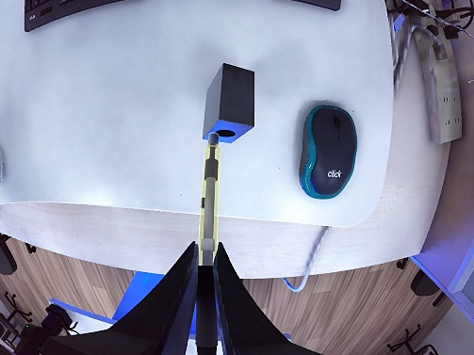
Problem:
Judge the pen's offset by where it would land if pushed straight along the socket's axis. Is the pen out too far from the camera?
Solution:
No
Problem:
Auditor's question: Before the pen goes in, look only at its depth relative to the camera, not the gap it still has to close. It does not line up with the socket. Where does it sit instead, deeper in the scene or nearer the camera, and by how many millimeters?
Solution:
Nearer the camera, 4.5 mm
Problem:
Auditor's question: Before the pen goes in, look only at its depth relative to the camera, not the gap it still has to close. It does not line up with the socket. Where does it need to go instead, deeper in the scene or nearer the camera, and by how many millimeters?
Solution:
Deeper in the scene, 4.5 mm
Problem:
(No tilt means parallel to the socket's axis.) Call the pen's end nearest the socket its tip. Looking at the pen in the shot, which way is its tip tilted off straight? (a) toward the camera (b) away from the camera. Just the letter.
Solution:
b
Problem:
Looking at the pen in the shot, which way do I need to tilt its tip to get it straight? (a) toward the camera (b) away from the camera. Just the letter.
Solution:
a
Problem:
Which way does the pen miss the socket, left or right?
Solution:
left
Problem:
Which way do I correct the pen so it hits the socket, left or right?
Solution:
right
